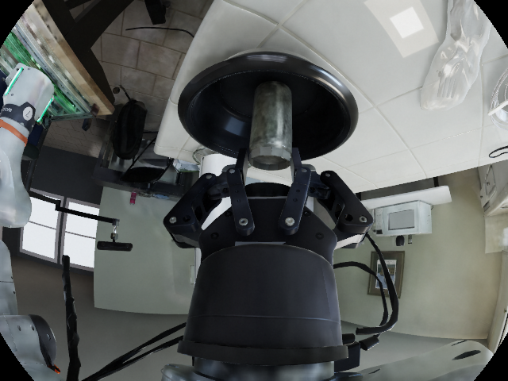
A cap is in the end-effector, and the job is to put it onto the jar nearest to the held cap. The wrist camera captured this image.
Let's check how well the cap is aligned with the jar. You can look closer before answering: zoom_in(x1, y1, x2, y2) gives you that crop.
zoom_in(210, 130, 310, 230)
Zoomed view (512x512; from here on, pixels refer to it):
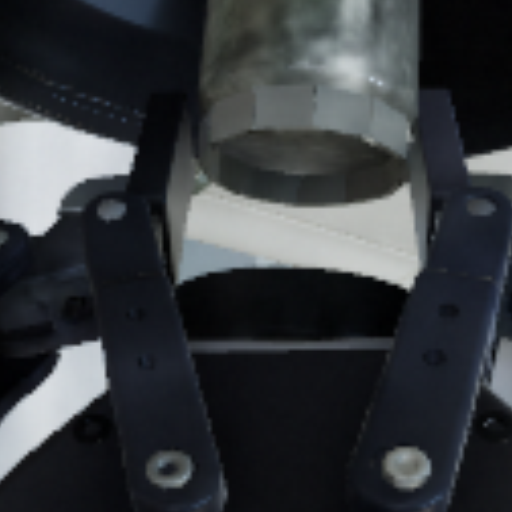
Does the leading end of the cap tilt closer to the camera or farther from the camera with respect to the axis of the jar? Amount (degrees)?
2 degrees farther
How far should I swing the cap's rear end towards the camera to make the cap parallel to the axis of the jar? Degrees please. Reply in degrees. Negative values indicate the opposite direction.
-2
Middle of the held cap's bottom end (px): (298, 307)
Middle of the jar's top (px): (304, 171)
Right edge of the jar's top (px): (411, 177)
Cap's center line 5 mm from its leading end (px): (296, 335)
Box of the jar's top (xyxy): [198, 127, 410, 207]
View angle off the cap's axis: 73 degrees
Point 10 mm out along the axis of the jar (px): (301, 223)
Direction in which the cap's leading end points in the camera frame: [0.07, -0.96, 0.28]
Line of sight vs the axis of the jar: 68 degrees
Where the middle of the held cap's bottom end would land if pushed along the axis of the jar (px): (306, 168)
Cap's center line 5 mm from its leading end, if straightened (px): (296, 336)
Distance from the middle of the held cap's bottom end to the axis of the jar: 2 mm
